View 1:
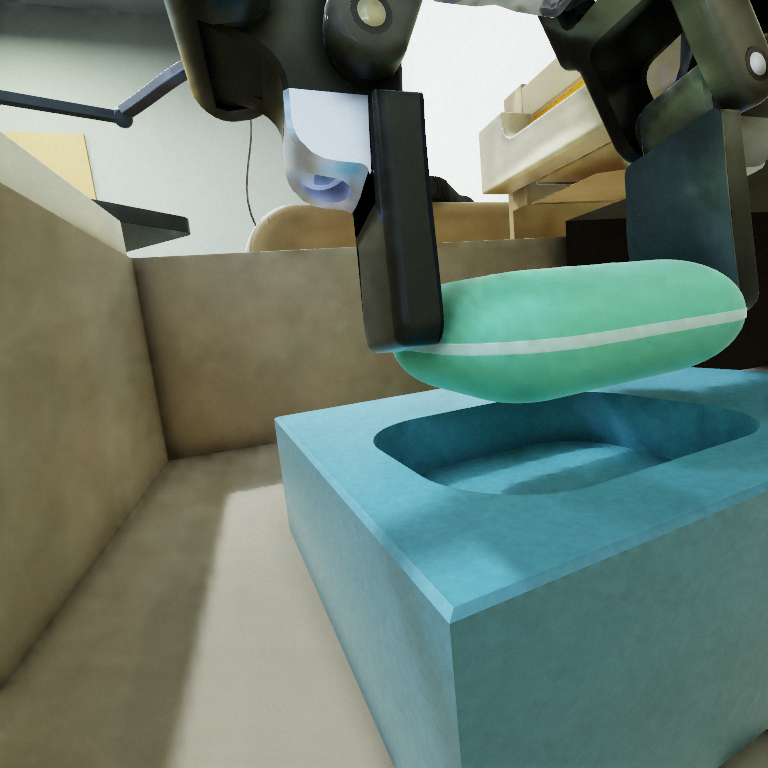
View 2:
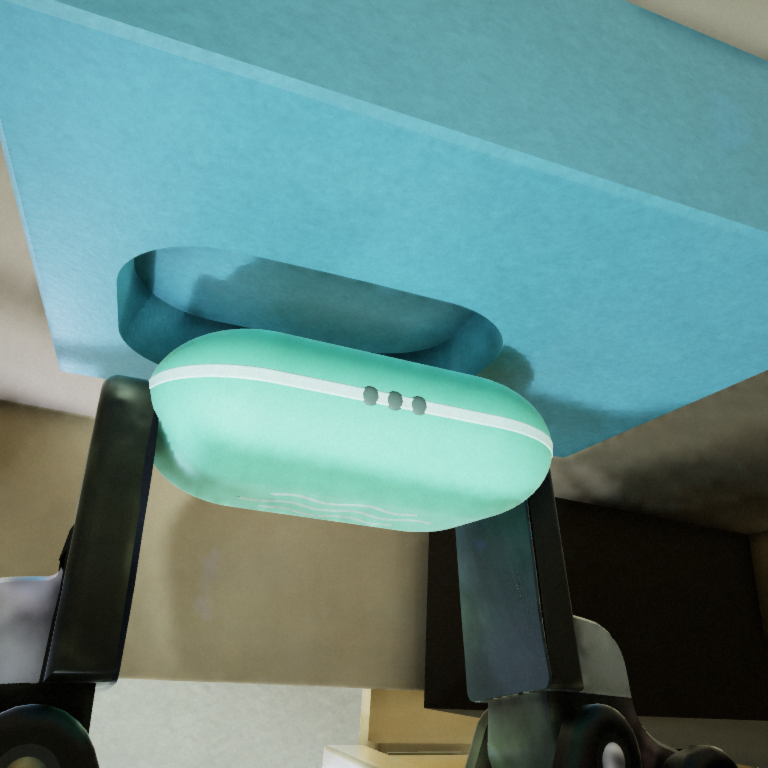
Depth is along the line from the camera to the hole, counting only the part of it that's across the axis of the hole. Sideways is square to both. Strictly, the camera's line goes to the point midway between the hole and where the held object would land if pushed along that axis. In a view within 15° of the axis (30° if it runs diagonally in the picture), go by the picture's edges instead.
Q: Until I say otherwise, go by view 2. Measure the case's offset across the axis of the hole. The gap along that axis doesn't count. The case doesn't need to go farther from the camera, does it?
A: Yes, it does.
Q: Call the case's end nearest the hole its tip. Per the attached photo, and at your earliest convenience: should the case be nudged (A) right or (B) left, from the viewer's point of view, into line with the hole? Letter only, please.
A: B
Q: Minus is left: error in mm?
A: 7.6 mm
